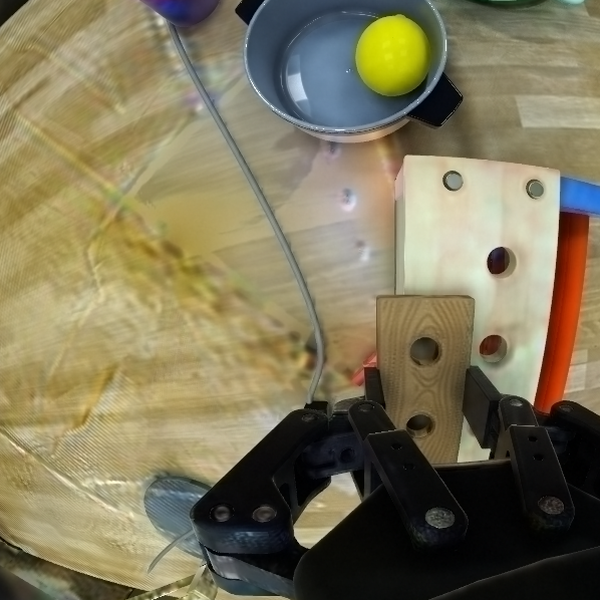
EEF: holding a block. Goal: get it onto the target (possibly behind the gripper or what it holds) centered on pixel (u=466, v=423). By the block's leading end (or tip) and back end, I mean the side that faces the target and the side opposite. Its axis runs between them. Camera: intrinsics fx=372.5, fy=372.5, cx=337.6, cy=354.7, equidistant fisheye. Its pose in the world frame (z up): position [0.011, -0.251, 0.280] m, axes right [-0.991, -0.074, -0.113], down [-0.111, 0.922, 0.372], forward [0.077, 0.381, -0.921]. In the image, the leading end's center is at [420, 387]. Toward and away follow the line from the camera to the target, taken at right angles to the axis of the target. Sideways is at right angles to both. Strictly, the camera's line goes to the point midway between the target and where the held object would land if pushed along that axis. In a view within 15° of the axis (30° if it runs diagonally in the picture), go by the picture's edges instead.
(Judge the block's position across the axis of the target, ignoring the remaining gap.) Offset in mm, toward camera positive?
30 mm

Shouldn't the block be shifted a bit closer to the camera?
No

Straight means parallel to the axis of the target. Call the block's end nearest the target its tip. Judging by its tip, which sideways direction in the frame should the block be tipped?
Right

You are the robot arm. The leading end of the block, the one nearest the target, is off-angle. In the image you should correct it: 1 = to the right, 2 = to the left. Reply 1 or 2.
1

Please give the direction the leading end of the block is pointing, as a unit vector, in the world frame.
[0.06, 0.05, -1.00]

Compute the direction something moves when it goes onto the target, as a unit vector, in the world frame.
[0.00, 0.00, -1.00]

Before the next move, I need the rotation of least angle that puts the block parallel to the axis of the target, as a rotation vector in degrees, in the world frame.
[-3, 4, 0]

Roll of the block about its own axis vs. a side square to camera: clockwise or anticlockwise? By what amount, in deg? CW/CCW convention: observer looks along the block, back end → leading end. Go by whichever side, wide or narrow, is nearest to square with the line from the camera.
Clockwise, 21.8°

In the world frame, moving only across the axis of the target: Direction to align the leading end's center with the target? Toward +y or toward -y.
+y

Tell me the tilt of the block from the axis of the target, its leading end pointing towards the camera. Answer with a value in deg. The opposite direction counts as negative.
-0.8

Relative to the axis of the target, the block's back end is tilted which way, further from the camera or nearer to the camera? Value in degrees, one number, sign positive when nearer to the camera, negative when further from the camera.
0.8

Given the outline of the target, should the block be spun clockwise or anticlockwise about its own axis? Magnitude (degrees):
Clockwise, 0.4°
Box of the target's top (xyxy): [384, 153, 561, 569]
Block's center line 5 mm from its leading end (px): [421, 392]
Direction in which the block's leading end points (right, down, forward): [0.05, -0.34, 0.94]
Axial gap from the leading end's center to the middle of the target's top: 5 mm
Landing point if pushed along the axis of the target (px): [419, 383]
